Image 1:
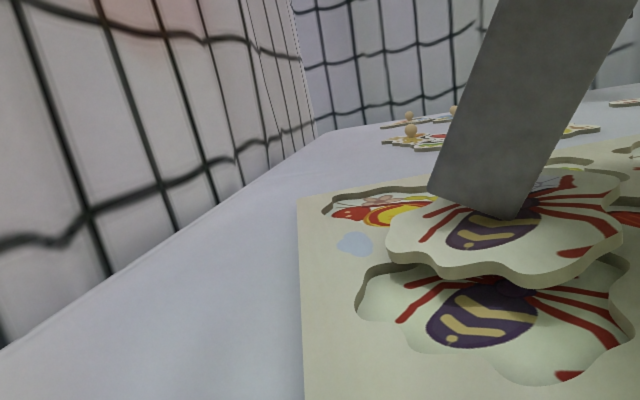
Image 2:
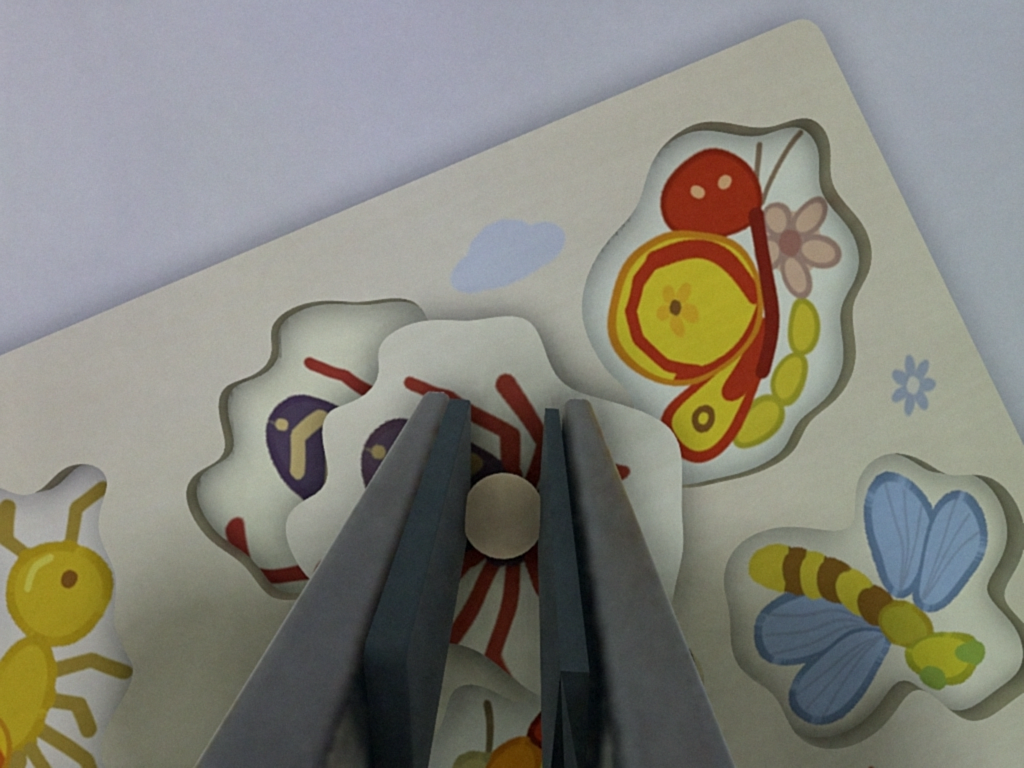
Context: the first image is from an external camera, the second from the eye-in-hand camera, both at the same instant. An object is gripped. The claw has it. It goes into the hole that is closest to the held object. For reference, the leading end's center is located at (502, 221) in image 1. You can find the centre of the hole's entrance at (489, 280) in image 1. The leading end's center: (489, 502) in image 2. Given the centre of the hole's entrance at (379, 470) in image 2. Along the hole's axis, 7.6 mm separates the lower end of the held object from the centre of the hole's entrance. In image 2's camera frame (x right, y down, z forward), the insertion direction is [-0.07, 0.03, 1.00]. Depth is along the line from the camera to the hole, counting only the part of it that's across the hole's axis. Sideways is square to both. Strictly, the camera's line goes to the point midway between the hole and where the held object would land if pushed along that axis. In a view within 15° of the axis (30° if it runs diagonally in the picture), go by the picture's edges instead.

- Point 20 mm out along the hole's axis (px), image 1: (485, 201)
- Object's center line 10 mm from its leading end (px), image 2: (486, 508)
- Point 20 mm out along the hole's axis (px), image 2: (353, 488)
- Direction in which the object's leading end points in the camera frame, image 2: [0.00, 0.14, 0.99]
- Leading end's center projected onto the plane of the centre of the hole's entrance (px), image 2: (488, 494)
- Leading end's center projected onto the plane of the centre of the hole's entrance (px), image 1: (503, 246)
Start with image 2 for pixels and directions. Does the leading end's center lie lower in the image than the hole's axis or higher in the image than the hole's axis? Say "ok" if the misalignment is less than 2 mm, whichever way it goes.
Lower
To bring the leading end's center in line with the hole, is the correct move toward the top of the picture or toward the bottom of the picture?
Up
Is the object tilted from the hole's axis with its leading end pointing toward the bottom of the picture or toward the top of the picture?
Down
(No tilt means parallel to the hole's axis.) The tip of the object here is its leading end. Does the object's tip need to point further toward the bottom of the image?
No
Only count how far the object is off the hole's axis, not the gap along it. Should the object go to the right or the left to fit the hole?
It should go to the left.
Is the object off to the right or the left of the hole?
It's off to the right.
